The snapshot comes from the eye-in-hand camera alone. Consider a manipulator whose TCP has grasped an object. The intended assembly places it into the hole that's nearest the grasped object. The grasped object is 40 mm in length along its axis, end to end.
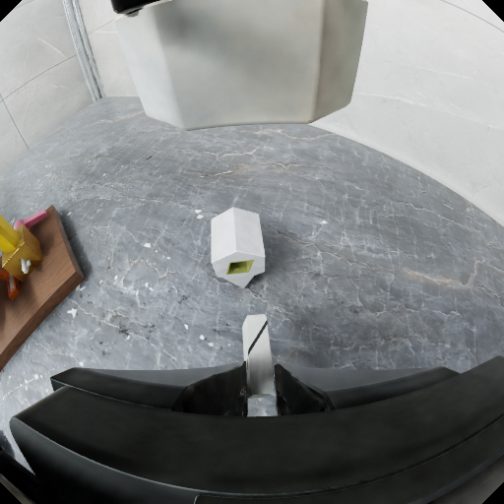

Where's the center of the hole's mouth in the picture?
[239, 267]
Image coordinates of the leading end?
[253, 318]
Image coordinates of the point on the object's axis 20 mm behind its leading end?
[256, 355]
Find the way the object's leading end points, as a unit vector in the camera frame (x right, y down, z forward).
[-0.07, -0.69, 0.72]
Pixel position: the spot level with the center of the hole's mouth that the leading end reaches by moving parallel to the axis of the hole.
[247, 263]
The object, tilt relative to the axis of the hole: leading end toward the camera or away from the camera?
away
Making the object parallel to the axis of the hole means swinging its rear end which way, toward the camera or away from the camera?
away
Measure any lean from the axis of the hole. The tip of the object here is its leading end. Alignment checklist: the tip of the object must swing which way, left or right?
left
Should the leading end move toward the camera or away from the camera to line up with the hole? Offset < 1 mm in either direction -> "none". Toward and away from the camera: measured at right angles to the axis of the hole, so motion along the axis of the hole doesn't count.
away
